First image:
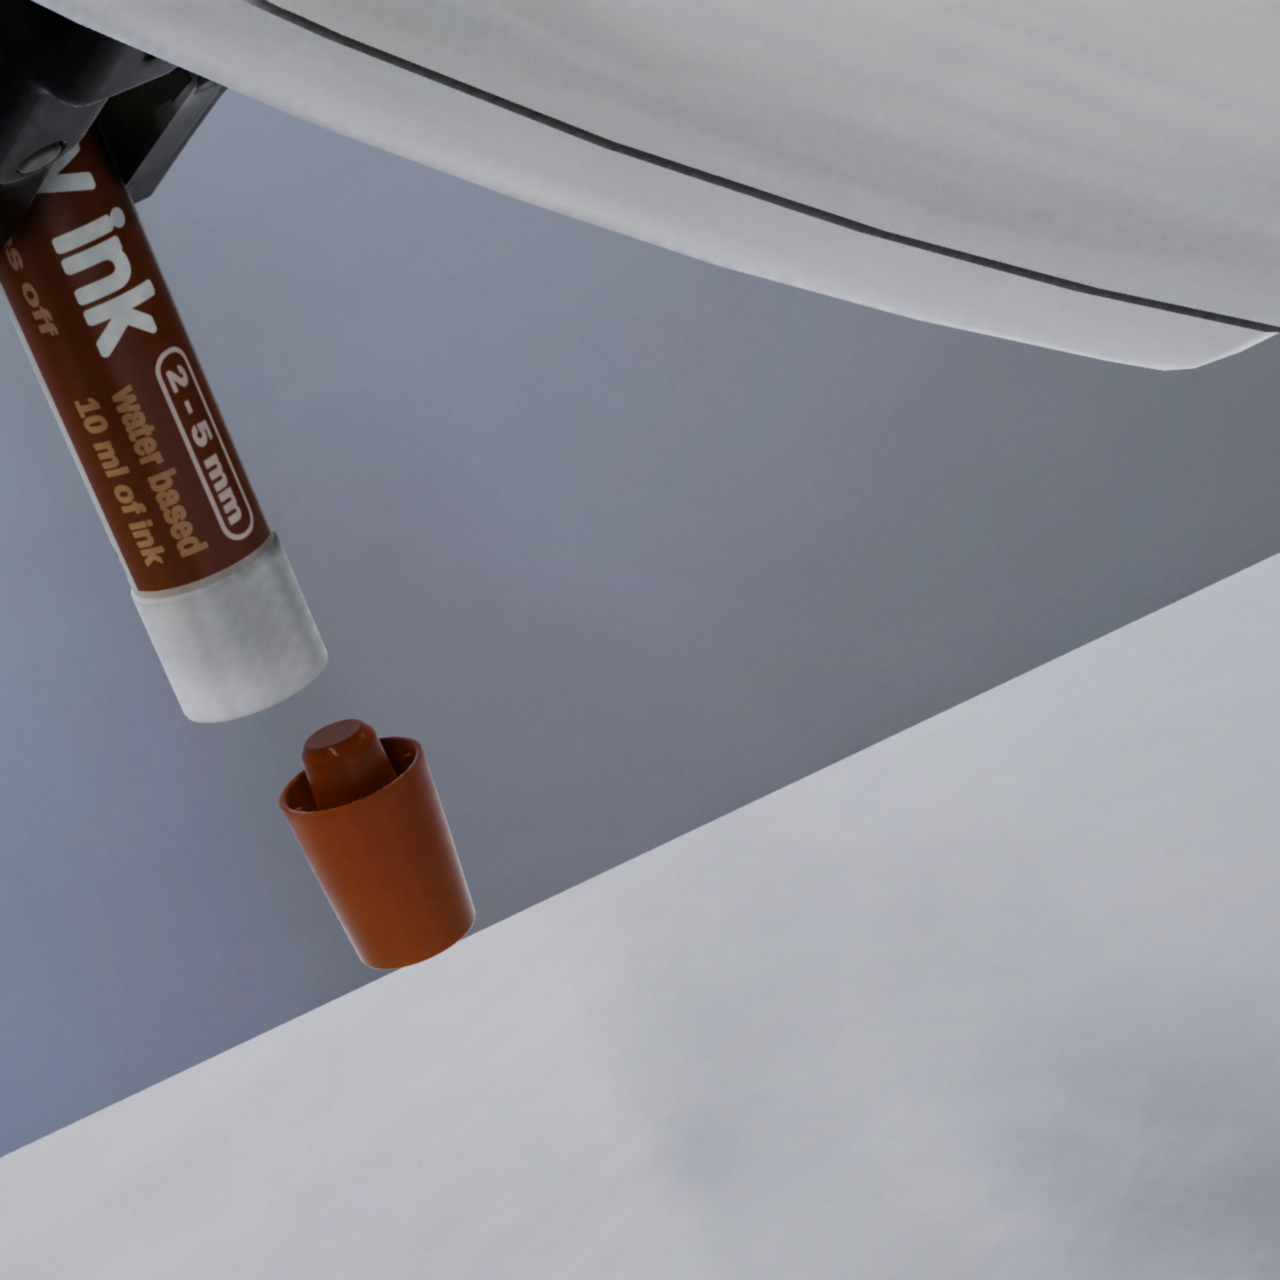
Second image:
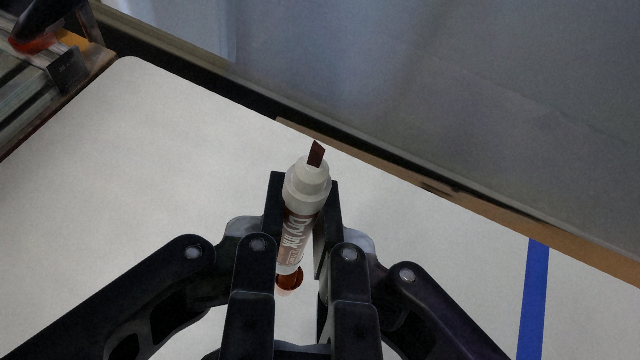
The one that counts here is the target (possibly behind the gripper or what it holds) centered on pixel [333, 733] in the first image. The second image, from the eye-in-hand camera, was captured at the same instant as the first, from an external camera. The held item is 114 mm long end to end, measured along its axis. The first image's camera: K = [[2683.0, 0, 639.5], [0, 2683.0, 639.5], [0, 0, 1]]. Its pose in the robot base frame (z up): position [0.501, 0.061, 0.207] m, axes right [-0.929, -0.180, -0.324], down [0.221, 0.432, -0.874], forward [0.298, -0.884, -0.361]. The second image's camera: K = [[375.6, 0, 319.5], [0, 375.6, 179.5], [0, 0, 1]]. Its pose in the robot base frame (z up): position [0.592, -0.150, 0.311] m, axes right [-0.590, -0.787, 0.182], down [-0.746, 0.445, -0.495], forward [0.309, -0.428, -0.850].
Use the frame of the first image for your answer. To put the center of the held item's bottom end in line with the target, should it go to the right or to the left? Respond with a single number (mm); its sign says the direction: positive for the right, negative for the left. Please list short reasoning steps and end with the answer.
Lower end at [256, 684], target at [333, 733]
Gap along the axis ≈ 8.4 mm
Pushed straight on, it lands at [283, 746]
Its miss has a component of 50.6 px to the left
Scale that way ≈ 8.6 px/mm
Offset = 50.6 / 8.6 = 5.9 mm
Final answer: +5.9
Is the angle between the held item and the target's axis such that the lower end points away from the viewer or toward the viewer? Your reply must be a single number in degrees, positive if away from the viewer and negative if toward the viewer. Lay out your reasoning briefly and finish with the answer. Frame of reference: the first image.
Lower end at [256, 684]
50 mm back along its center line: [85, 290]
If it were straight, that would be at [85, 289]
The difference has a component of 1.1 px toward the viewer
At about 1.63 px/mm, that's 1.1 / 1.63 = 0.7 mm
Its top leans asin(0.7 / 50) = 1° that way, so its lower end points away from the viewer
Final answer: +1
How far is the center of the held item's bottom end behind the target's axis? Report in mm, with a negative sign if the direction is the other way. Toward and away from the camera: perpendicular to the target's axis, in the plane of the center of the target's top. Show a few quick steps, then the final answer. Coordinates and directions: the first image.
The first image: lower end at [256, 684], target at [333, 733]
The second image: lower end at [284, 259], target at [289, 272]
Let g be the gap along the axis, d the offset away from the first image's camera, and s the offset to the right in the first image
s ≈ -5.9 mm
In the first image it looks 8.7 mm out along the axis: 0.94 g + 0.35 d = 8.7
In the second image it looks 5.6 mm out along the axis: 0.3 g + 0.95 d - 0.13 s = 5.6
Solving: g = 8.3 mm, d = 2.5 mm
Final answer: +2.5
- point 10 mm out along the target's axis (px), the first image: [301, 659]
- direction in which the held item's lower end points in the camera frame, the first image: [0.32, 0.87, 0.37]
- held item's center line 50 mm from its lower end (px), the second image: [294, 225]
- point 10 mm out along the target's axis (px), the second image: [291, 267]
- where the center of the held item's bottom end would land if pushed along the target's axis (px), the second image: [282, 263]
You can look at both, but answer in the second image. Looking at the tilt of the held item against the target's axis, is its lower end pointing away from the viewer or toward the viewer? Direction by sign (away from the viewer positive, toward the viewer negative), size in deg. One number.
+1
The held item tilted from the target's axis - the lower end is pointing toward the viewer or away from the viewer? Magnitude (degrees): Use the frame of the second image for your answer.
away, 1°
